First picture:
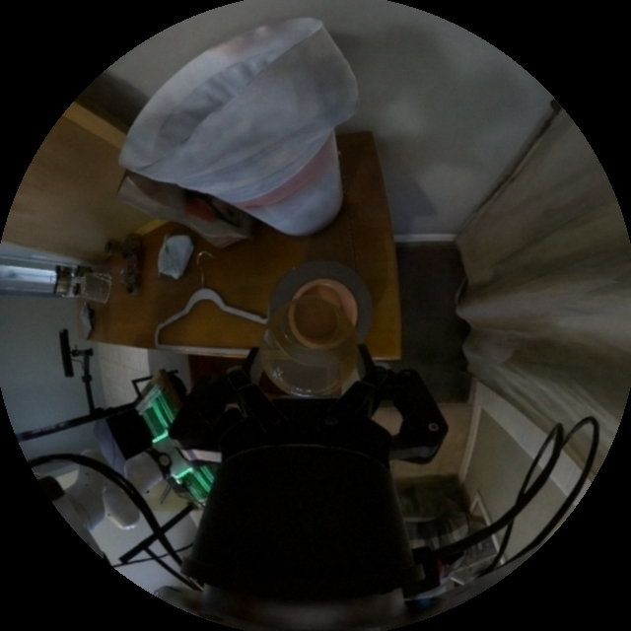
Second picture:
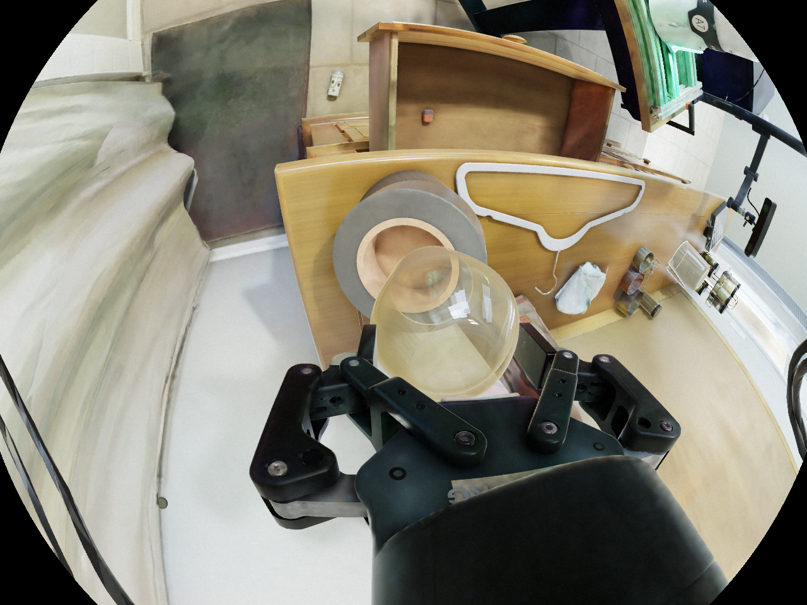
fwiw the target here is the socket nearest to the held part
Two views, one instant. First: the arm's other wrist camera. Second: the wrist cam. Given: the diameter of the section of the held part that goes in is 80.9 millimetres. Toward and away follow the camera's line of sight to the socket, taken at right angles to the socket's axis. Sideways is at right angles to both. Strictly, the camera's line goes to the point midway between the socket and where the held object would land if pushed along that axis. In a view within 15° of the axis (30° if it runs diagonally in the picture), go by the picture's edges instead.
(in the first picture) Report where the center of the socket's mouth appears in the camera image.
[324, 315]
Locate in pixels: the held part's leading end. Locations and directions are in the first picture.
[309, 323]
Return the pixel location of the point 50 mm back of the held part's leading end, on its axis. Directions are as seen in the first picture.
[309, 340]
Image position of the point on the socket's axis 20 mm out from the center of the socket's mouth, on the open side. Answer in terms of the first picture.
[328, 317]
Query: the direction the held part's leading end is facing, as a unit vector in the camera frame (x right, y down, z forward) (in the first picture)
[-0.01, -0.30, 0.95]
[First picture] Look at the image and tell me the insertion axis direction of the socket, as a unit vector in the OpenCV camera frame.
[-0.24, -0.14, 0.96]
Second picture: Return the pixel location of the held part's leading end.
[431, 287]
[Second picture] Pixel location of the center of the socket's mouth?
[406, 268]
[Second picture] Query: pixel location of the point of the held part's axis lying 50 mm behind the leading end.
[441, 313]
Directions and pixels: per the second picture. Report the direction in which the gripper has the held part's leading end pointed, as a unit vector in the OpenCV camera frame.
[-0.03, -0.40, 0.92]
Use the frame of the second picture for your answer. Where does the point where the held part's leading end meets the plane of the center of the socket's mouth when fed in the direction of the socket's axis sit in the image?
[436, 269]
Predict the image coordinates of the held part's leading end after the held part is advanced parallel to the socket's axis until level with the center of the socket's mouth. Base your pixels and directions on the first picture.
[304, 318]
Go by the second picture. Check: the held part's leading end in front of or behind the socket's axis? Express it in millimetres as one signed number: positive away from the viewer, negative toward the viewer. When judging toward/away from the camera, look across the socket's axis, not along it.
-10.7
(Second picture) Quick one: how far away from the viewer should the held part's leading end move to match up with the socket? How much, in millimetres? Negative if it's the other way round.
10.7
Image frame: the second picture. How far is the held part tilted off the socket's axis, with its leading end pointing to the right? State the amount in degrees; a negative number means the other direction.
-11
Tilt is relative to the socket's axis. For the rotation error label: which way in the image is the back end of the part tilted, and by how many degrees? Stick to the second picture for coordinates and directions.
Right, 11°
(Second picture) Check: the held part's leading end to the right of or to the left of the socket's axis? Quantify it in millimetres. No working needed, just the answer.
right, 26.3 mm
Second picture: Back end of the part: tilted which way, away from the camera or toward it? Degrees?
Toward the camera, 12°
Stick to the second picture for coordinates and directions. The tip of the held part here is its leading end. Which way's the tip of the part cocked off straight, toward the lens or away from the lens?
Away
